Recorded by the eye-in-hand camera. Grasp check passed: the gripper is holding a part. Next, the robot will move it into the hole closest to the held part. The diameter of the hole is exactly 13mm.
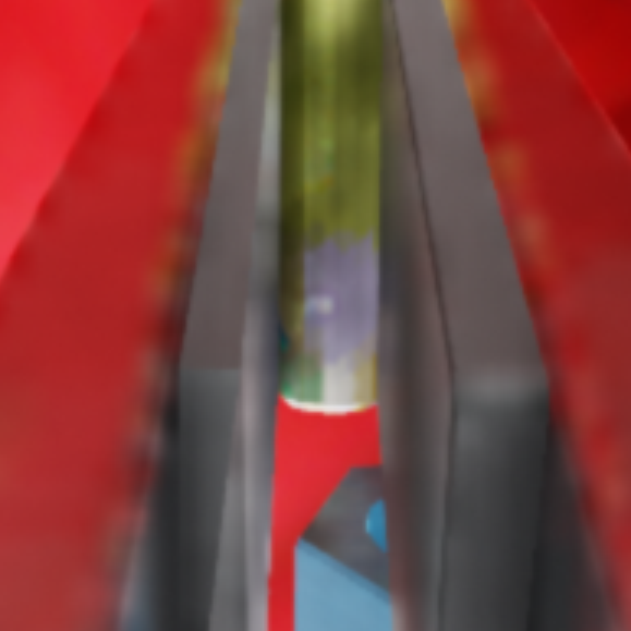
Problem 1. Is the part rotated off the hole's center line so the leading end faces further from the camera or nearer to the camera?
Nearer
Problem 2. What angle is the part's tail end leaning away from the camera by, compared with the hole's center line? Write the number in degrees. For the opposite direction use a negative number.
+9
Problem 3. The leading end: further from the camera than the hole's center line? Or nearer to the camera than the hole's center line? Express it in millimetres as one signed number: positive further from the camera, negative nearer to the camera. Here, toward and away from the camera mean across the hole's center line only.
+6.5
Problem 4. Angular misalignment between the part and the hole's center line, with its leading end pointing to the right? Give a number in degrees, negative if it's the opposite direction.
+1
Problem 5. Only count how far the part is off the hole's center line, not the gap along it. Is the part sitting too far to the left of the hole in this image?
Yes
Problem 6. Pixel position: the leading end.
(331, 401)
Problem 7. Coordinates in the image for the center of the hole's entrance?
(465, 527)
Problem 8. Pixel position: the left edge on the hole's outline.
(365, 520)
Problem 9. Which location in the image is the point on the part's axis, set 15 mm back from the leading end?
(333, 187)
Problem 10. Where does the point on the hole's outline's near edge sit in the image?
(468, 579)
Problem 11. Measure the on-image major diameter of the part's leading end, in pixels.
107
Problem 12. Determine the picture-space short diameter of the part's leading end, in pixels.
27
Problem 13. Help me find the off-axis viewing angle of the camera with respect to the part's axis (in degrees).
76
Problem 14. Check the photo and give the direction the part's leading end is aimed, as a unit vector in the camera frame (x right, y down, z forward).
[0.00, 0.99, 0.13]
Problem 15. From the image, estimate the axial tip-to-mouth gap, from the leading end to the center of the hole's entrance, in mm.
5.5
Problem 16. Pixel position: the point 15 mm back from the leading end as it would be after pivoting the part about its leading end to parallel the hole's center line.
(336, 193)
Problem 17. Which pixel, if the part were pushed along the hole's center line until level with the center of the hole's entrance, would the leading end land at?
(329, 473)
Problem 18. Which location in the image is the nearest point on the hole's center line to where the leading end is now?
(469, 450)
